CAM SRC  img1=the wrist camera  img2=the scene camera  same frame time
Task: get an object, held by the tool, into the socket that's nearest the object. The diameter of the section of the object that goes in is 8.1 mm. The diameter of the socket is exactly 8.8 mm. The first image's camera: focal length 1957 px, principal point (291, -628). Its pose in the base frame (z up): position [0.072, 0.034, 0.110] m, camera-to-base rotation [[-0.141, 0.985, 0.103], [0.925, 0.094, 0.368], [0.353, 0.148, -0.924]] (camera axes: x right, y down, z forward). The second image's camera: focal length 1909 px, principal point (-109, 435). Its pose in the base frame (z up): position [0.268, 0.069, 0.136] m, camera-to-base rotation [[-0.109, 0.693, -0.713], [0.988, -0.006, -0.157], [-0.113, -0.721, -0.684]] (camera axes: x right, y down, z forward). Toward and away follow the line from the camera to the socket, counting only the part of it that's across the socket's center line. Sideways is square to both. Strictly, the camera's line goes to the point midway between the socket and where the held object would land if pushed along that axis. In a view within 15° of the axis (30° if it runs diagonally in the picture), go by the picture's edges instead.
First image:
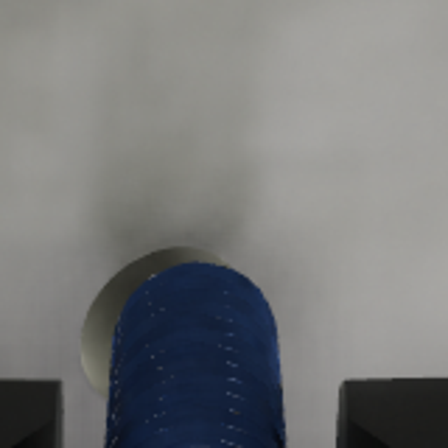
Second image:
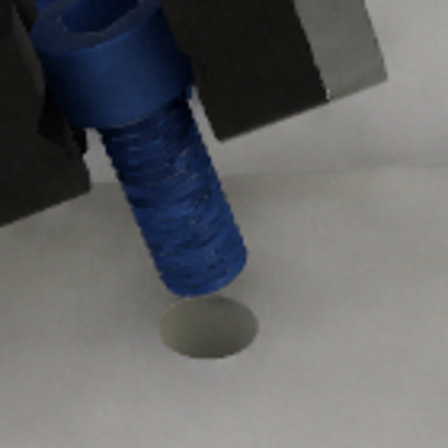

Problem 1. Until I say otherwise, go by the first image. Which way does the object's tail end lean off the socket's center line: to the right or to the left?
left
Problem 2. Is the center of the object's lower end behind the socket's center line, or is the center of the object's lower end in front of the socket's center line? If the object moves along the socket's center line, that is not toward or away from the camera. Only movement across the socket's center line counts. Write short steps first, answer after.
The first image: leading end at (195, 336), socket at (165, 330)
The second image: leading end at (205, 268), socket at (208, 325)
Let g be the gap along the axis, d the offset away from the first image's camera, and s the offset to the right in the first image
s ≈ 1.2 mm
In the first image it looks 1.0 mm out along the axis: 0.62 g + 0.78 d - 0.01 s = 1.0
In the second image it looks 5.2 mm out along the axis: 0.76 g - 0.55 d + 0.34 s = 5.2
Solving: g = 4.6 mm, d = -2.4 mm
=> in front
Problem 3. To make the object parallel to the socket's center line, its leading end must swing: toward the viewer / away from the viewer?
toward
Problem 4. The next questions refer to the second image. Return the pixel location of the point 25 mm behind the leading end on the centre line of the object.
(109, 36)
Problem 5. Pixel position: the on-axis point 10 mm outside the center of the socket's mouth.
(208, 239)
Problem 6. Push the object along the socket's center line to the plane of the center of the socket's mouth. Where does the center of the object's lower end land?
(205, 307)
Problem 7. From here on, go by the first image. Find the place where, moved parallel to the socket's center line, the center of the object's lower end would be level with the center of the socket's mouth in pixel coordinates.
(168, 283)
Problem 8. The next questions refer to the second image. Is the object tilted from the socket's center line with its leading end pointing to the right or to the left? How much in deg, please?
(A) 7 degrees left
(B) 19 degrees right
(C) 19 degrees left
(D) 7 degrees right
B
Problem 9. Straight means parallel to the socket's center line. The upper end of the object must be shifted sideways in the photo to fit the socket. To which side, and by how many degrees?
Right, 19°
